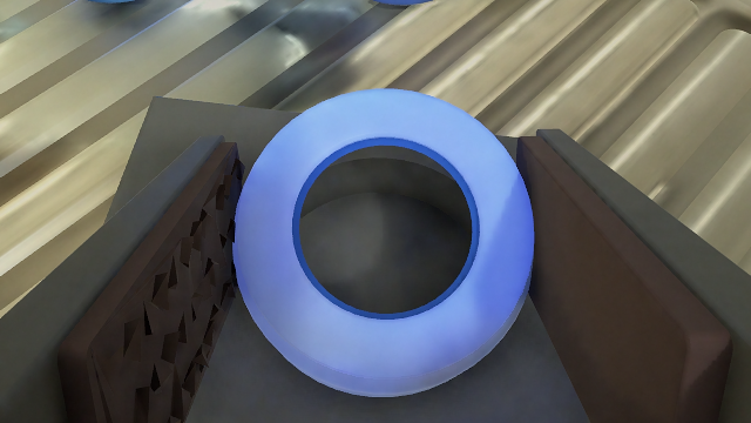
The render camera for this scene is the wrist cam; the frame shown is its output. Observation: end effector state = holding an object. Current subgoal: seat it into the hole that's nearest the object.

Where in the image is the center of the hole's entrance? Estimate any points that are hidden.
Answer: (379, 263)

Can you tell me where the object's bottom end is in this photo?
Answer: (381, 255)

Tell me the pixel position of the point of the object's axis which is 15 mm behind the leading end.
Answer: (384, 234)

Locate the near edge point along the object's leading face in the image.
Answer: (374, 397)

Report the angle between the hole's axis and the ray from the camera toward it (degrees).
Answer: 25

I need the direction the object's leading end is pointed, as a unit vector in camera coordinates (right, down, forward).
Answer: [-0.02, 0.26, 0.97]

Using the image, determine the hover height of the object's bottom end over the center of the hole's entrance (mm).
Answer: 9

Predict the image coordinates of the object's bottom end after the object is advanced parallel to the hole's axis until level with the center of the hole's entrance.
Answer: (380, 277)

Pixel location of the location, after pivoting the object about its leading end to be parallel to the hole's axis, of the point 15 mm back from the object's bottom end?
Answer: (384, 209)

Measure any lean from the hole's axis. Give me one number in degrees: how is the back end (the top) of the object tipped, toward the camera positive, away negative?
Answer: +15°

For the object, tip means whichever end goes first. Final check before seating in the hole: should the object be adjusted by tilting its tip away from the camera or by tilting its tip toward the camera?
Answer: It should be adjusted by tilting its tip 15° toward the camera.

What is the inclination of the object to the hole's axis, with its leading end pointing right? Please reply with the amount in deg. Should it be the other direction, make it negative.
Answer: -1

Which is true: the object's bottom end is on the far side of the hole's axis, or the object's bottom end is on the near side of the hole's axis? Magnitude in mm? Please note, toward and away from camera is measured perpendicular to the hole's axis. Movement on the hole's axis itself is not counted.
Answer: 3 mm to the near side

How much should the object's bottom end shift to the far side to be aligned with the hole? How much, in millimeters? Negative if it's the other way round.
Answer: +3

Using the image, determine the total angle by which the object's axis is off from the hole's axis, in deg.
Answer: 15
